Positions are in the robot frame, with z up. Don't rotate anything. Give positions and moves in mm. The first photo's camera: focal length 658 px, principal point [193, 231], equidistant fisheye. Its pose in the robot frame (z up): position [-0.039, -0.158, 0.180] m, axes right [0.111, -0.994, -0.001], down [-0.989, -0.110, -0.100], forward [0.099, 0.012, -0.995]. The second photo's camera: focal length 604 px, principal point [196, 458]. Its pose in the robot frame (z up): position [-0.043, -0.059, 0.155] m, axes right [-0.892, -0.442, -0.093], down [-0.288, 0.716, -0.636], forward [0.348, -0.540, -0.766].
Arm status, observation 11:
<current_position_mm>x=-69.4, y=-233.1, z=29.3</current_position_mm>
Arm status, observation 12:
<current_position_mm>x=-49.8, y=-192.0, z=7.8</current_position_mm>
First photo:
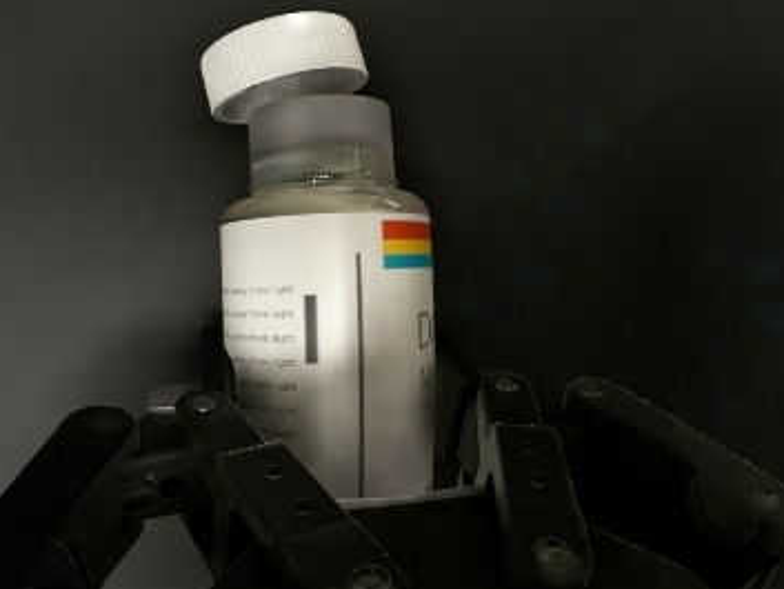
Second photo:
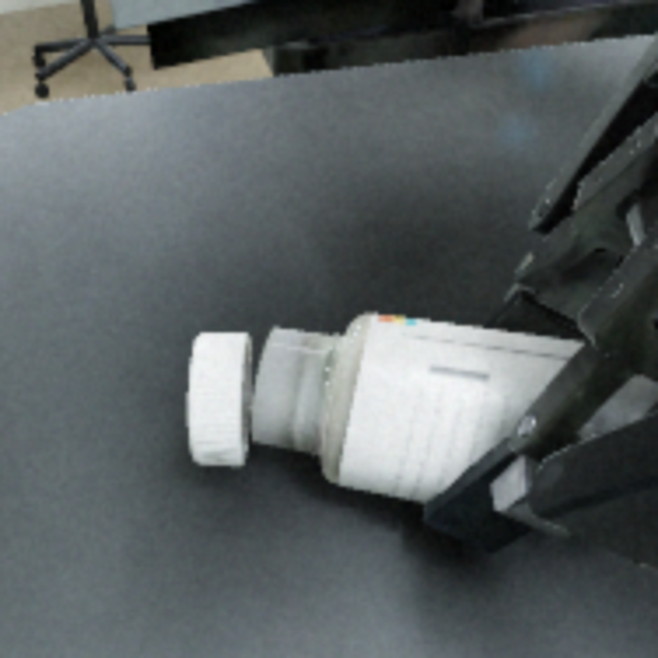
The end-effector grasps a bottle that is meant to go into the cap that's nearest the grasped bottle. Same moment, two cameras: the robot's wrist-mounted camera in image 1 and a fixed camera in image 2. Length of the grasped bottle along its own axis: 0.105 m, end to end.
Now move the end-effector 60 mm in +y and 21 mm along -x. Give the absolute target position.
x=-70.8, y=-132.0, z=7.8
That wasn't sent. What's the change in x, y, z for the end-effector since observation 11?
x=19.6, y=41.1, z=-21.5
